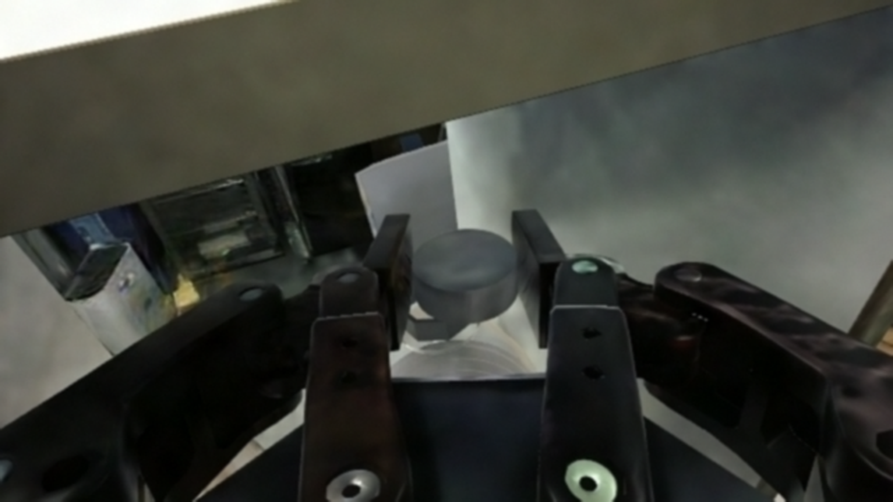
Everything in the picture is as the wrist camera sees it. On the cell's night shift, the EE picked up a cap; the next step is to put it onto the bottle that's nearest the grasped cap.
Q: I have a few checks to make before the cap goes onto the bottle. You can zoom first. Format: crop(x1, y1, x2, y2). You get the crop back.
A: crop(320, 110, 610, 400)
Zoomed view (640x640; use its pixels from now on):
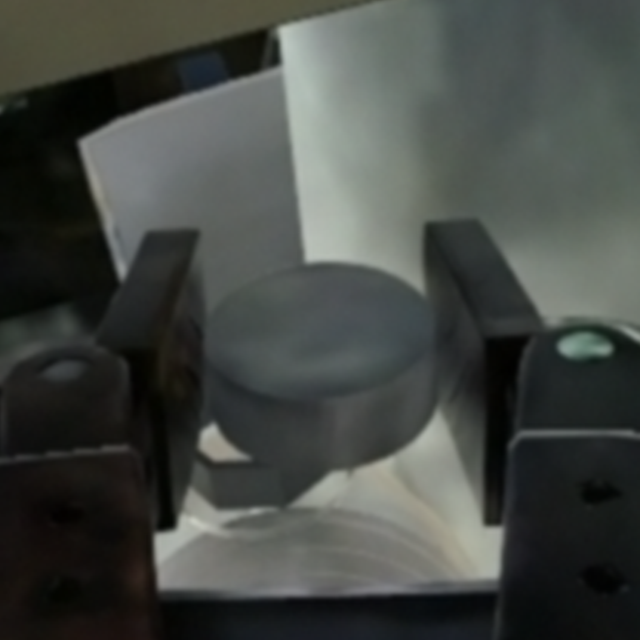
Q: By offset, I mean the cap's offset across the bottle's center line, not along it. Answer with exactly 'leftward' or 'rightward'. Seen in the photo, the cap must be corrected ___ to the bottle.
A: leftward
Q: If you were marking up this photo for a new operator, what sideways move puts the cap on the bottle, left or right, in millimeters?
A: Left, 9 mm
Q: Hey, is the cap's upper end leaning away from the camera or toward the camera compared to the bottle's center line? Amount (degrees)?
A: away, 6°
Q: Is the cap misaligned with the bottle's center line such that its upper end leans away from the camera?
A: yes
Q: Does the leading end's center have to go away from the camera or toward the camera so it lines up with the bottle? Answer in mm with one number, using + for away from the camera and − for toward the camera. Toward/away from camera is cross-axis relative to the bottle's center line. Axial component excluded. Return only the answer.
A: 4
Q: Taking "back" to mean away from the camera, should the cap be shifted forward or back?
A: back
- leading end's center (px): (324, 396)
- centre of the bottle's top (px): (249, 405)
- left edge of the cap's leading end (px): (212, 410)
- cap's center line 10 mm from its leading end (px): (318, 331)
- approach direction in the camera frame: [0.11, 0.75, 0.66]
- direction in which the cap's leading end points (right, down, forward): [0.09, 0.82, 0.57]
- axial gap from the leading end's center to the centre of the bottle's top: 4 mm
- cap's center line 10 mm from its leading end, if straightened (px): (316, 337)
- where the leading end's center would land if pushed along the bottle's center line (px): (326, 416)
